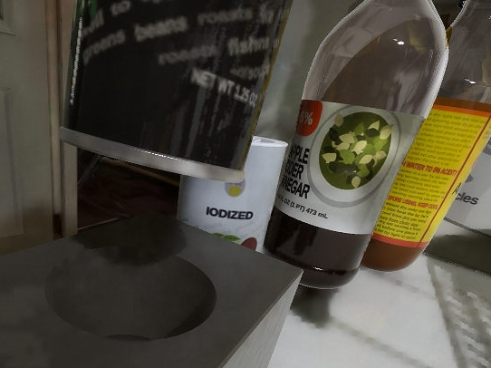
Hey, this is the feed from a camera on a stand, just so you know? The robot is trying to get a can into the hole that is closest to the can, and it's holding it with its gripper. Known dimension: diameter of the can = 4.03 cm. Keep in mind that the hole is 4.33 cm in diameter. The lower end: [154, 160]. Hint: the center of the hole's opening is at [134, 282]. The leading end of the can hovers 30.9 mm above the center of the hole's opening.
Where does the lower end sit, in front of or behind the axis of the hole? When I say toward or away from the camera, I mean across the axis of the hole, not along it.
behind
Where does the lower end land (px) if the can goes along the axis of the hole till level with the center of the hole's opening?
[141, 277]
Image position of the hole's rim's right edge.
[215, 290]
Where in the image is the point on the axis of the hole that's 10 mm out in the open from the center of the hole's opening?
[137, 248]
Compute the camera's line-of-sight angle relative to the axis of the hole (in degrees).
57.8°
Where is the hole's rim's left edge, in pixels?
[47, 275]
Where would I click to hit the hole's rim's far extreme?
[138, 246]
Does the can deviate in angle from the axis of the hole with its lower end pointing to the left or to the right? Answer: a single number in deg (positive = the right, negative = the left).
-5.4
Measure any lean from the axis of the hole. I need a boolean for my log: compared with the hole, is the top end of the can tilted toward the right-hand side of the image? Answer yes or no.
yes
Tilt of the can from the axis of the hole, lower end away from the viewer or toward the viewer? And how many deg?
toward, 7.0°
